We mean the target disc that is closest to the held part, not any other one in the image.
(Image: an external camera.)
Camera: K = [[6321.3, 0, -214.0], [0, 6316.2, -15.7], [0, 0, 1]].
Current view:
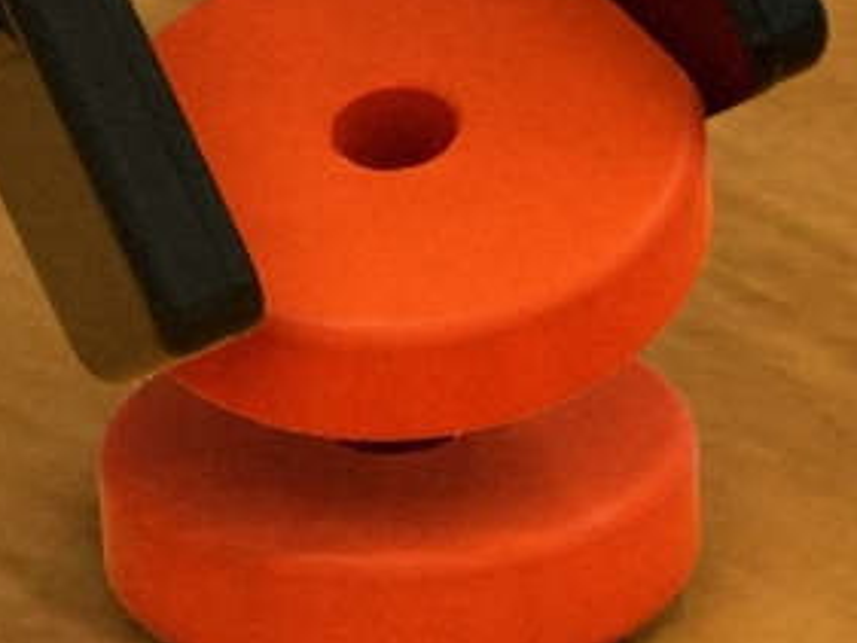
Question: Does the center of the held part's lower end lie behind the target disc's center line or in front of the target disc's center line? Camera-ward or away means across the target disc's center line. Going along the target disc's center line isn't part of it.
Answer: in front
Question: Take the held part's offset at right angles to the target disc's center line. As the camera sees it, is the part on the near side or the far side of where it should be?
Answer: the near side
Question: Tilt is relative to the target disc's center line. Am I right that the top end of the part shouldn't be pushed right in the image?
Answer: No
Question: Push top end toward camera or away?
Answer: away
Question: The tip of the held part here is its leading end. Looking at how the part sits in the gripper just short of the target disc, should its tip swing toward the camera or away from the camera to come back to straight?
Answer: Its tip should swing 18° toward the camera.
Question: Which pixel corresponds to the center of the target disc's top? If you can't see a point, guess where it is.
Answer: [395, 424]
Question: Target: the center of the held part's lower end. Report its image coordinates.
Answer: [407, 240]
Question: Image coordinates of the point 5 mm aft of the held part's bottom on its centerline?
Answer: [400, 180]
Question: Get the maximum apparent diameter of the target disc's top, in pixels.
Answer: 596
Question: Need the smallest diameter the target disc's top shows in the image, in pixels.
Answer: 254
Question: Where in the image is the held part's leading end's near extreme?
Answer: [423, 449]
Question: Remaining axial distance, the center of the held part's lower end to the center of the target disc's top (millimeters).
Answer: 13 mm
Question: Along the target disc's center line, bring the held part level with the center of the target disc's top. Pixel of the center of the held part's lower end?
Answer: [416, 432]
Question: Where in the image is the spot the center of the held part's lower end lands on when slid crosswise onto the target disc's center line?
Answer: [386, 232]
